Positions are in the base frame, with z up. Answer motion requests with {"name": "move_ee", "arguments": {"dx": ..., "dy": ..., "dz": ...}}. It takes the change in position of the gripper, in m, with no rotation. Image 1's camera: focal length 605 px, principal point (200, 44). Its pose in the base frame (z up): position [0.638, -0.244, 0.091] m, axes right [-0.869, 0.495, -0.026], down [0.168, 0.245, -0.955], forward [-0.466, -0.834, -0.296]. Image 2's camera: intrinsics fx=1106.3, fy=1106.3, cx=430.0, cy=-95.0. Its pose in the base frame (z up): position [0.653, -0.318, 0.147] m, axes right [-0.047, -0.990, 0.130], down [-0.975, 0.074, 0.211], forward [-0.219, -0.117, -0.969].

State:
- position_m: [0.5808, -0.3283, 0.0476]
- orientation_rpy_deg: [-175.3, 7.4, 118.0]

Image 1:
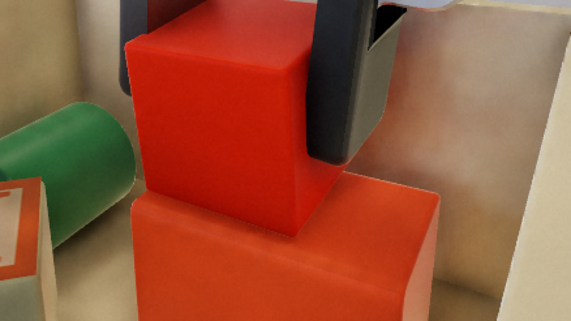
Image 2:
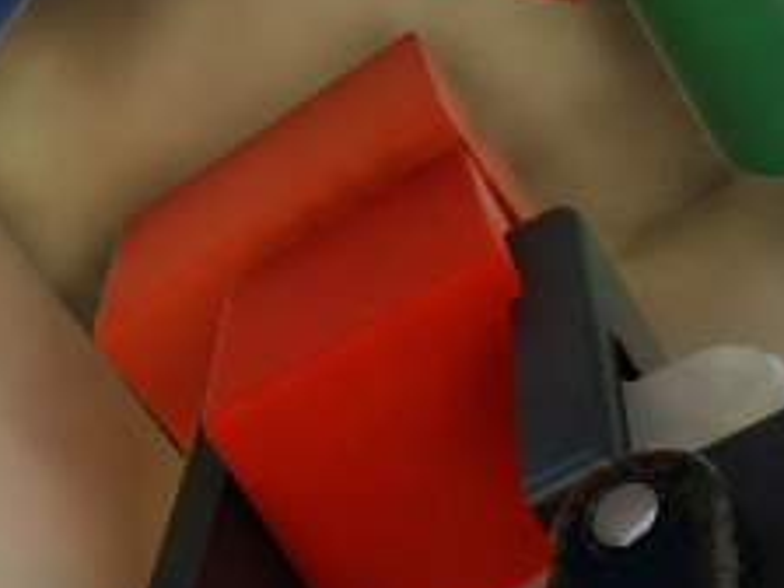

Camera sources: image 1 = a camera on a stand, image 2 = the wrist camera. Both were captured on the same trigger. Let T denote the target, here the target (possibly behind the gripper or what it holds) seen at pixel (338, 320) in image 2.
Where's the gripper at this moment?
[0.5808, -0.3283, 0.0476]
